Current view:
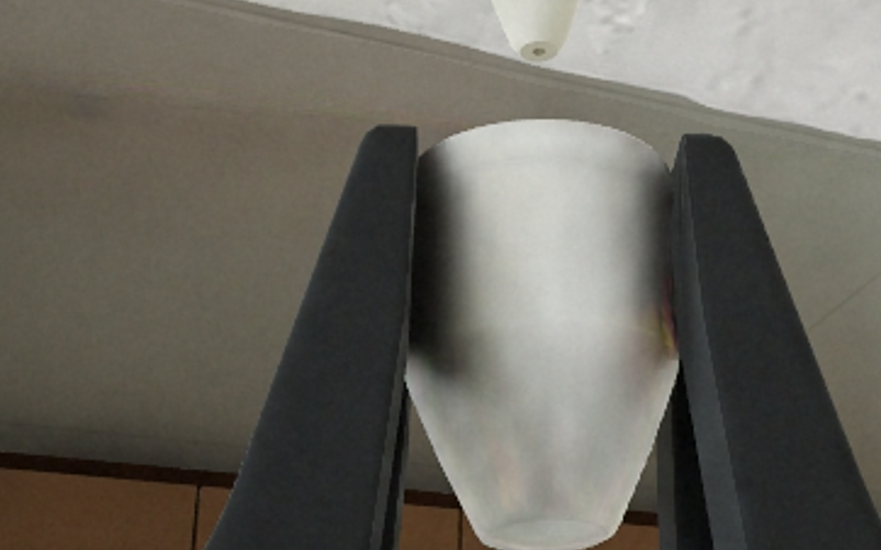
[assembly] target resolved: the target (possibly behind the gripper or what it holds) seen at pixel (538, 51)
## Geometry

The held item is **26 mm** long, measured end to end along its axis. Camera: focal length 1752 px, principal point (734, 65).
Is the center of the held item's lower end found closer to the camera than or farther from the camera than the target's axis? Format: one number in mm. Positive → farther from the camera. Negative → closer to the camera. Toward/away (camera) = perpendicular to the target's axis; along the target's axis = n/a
2

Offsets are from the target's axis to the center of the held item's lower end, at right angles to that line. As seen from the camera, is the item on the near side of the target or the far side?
far

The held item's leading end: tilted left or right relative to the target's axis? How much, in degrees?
1° left
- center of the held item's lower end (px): (537, 184)
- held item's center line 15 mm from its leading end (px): (543, 380)
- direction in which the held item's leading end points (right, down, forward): [-0.08, -0.85, 0.52]
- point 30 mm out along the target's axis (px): (541, 440)
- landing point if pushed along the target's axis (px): (536, 68)
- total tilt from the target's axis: 1°
